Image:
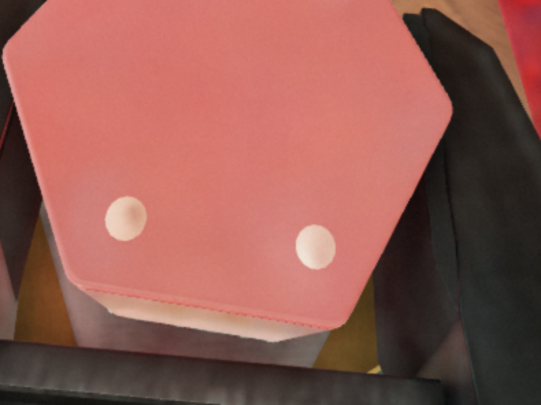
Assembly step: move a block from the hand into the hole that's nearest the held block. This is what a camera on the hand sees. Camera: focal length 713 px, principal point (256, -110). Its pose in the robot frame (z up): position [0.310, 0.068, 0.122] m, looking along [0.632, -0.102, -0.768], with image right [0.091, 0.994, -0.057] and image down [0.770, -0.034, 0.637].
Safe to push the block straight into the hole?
Not yet. Tilt the block's back end 3° toward the top of the picture, pivoting on its leading end. Then guide it straight in.
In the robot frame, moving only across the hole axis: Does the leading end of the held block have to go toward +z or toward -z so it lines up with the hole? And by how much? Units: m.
0.0004 m -z
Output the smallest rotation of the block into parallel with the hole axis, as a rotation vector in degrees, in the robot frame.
[-1, -3, -1]
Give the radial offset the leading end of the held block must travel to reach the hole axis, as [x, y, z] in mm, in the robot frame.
[-0.1, -0.1, -0.4]
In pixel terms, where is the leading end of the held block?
(213, 173)
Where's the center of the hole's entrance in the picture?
(212, 174)
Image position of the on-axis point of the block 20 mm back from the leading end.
(220, 134)
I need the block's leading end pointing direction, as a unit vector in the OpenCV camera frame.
[-0.09, 0.55, 0.83]
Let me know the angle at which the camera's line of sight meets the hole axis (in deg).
15
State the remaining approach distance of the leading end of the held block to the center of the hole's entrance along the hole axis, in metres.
Unclear from nearly end-on: roughly 0.0000 to 0.0070 m. A look from the side would help.
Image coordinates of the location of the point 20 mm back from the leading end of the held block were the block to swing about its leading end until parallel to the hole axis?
(224, 126)
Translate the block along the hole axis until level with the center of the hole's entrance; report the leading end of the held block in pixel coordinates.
(212, 178)
